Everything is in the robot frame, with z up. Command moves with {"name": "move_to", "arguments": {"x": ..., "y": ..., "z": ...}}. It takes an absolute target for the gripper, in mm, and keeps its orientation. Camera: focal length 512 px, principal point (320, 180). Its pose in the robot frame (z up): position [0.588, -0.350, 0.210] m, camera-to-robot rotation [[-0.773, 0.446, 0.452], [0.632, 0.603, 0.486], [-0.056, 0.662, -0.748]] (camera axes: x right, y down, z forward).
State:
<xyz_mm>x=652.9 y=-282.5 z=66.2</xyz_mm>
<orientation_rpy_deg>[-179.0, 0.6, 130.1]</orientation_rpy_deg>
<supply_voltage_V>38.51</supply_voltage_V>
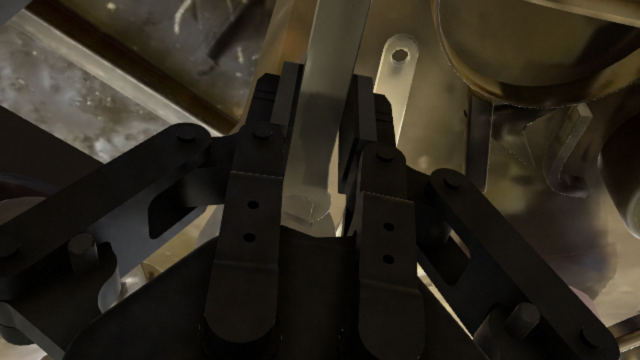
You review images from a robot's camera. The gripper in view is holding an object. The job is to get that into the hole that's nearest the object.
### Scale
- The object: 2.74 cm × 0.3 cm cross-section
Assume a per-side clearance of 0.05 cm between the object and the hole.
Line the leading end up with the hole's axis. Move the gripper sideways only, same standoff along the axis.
{"name": "move_to", "arguments": {"x": 653.8, "y": -284.8, "z": 61.3}}
